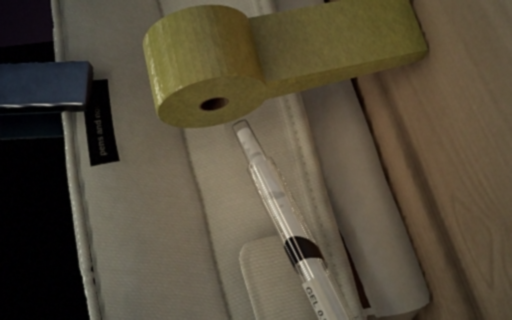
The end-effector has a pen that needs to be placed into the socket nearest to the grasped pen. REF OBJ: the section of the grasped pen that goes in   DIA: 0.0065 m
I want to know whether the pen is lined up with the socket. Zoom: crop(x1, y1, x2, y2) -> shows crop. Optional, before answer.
crop(150, 60, 320, 230)
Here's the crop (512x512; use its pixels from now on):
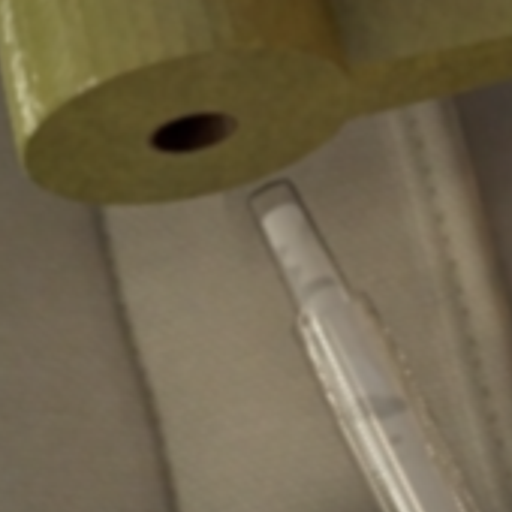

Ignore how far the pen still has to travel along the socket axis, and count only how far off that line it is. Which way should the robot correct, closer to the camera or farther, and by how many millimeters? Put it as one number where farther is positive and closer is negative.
-6.4 mm

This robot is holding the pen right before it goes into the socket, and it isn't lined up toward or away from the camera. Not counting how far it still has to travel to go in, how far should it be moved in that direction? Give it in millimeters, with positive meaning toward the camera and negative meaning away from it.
+6.4 mm

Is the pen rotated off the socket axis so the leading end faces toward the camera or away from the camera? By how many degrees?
Toward, 1.6 degrees

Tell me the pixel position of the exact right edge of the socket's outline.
(231, 123)

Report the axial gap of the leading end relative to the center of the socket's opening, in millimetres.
6.0 mm

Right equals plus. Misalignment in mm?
6.7 mm

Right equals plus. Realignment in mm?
-6.7 mm

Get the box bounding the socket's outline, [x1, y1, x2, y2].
[152, 114, 231, 151]

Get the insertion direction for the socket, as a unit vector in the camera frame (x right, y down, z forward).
[-0.24, -0.92, 0.30]

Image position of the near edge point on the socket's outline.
(187, 116)

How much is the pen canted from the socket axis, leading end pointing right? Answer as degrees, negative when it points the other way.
-11.8

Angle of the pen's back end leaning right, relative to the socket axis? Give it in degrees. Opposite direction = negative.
11.8

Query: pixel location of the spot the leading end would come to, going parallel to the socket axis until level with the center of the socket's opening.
(255, 142)

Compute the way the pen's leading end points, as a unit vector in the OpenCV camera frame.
[-0.43, -0.86, 0.26]

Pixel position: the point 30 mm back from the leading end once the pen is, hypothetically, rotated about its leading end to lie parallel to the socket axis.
(331, 442)

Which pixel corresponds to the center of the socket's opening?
(192, 133)

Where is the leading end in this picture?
(267, 190)
